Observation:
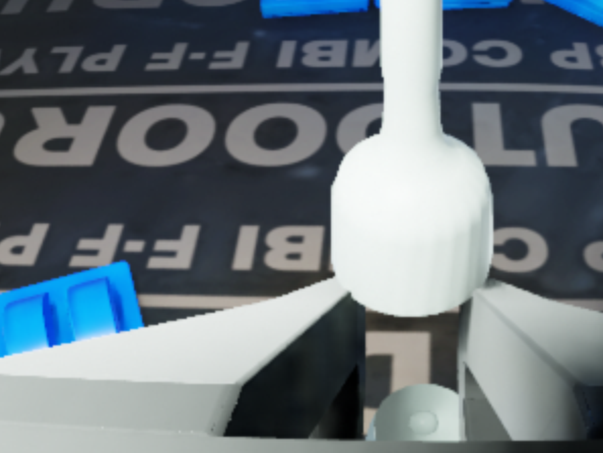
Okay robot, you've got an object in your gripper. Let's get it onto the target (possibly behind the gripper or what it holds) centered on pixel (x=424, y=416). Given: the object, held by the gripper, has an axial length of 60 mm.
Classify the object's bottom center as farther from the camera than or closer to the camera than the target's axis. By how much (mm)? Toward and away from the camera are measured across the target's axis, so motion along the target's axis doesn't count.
Farther, 2.0 mm

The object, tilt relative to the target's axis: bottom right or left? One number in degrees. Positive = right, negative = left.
-0.1
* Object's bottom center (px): (411, 257)
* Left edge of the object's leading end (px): (331, 257)
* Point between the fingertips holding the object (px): (412, 317)
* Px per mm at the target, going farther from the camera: 6.1
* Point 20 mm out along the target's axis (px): (425, 317)
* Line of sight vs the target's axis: 35.4°

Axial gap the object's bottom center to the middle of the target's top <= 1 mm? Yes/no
No
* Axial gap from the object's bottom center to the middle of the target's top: 28.0 mm
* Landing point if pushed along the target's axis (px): (411, 404)
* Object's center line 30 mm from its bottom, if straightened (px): (410, 30)
